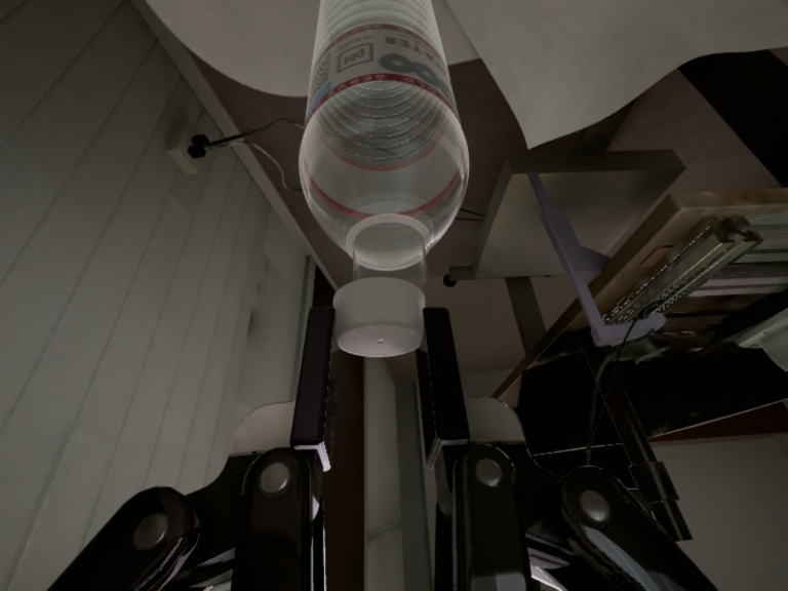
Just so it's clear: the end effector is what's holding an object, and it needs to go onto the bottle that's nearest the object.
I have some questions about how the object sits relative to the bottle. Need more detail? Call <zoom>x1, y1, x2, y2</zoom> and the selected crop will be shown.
<zoom>260, 140, 450, 330</zoom>
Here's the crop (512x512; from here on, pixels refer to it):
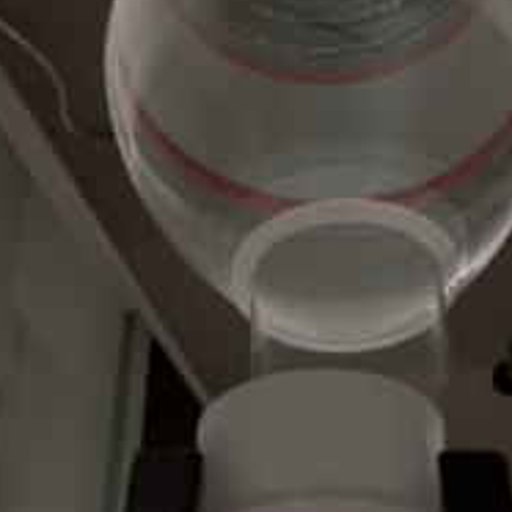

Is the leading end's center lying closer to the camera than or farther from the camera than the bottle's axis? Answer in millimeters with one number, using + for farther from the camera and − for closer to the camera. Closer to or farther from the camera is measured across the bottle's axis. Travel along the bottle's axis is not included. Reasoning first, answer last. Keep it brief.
Leading end at (321, 436), bottle at (346, 288)
Gap along the axis ≈ 21.2 mm
Pushed straight on, it lands at (317, 288)
Its miss has a component of 1.2 px closer to the camera
Scale that way ≈ 5.11 px/mm
Offset = 1.2 / 5.11 = 0.2 mm
Final answer: -0.2

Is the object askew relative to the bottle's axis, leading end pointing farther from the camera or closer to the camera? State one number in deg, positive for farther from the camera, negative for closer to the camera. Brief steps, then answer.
If it were straight, the object would be seen about 60° from end-on
It's seen about 61° from end-on
Its back end leans 61 - 60 = 1° farther from the camera, so its leading end points closer to the camera
Final answer: -1

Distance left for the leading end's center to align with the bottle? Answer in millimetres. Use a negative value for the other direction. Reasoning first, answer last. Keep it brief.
Leading end at (321, 436), bottle at (346, 288)
Gap along the axis ≈ 21.2 mm
Pushed straight on, it lands at (317, 288)
Its miss has a component of 29.2 px left
Scale that way ≈ 8.03 px/mm
Offset = 29.2 / 8.03 = 3.6 mm
Final answer: -3.6

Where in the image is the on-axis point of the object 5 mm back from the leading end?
(322, 475)

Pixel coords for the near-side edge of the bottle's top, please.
(345, 206)

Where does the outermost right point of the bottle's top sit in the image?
(461, 284)

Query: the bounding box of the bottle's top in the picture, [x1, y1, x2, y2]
[230, 206, 461, 355]

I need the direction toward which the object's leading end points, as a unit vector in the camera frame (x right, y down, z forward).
[-0.04, -0.87, 0.50]

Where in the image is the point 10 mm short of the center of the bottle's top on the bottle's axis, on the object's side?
(349, 354)

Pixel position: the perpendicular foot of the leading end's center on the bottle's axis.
(353, 435)
